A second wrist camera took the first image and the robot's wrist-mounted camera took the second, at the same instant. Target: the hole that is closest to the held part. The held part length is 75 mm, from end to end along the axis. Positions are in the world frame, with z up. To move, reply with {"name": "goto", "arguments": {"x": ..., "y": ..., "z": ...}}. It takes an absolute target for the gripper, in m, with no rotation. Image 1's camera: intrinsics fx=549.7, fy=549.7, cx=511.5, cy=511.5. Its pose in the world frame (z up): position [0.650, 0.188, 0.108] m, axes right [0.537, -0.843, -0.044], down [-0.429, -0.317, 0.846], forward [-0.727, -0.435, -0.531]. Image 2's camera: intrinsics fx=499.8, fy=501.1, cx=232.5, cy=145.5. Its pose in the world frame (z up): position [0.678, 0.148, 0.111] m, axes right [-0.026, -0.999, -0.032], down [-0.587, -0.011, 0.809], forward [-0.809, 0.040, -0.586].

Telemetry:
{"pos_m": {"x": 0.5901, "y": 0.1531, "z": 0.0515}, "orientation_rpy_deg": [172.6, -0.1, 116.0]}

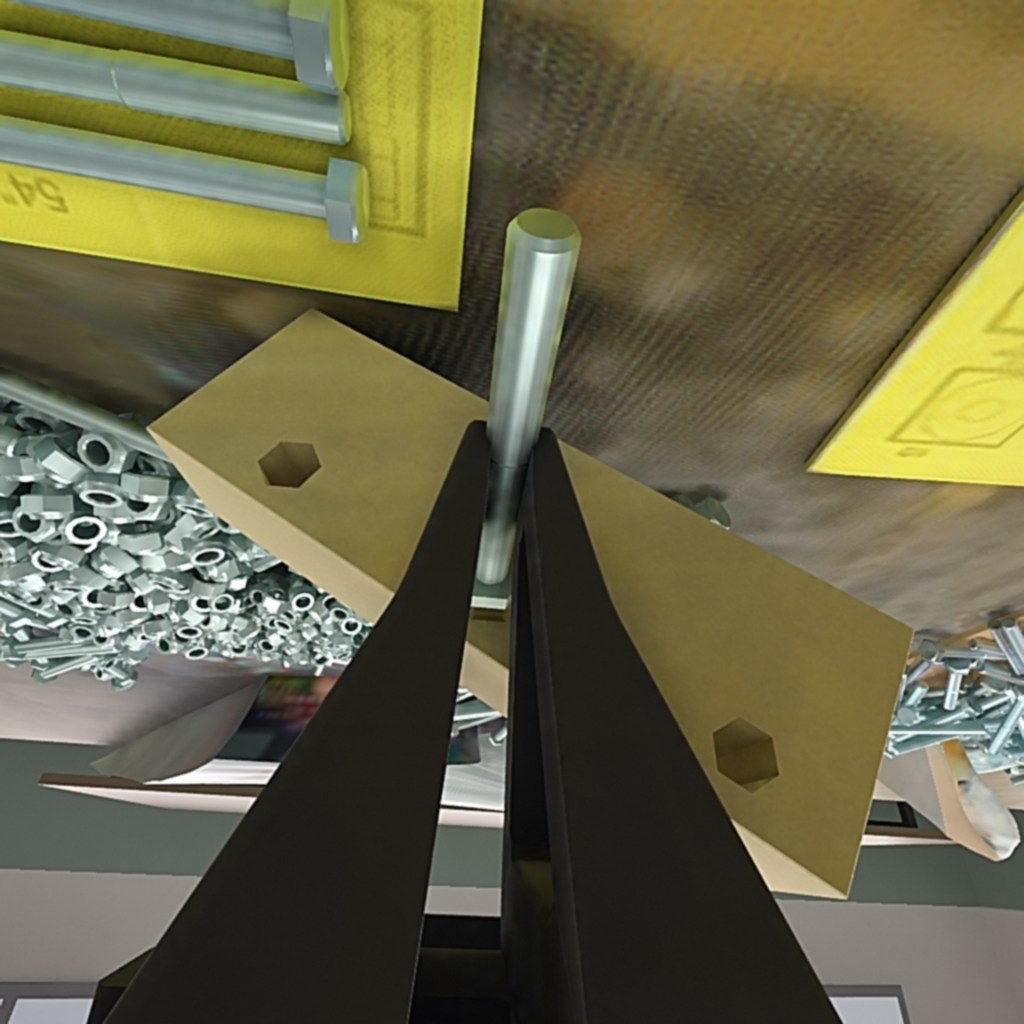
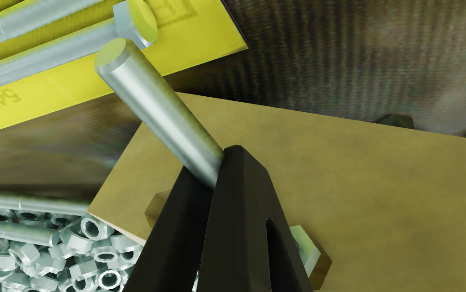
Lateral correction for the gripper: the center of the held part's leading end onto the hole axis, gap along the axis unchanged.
{"name": "goto", "arguments": {"x": 0.5903, "y": 0.1528, "z": 0.0514}}
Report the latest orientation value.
[172.6, -0.1, 116.0]
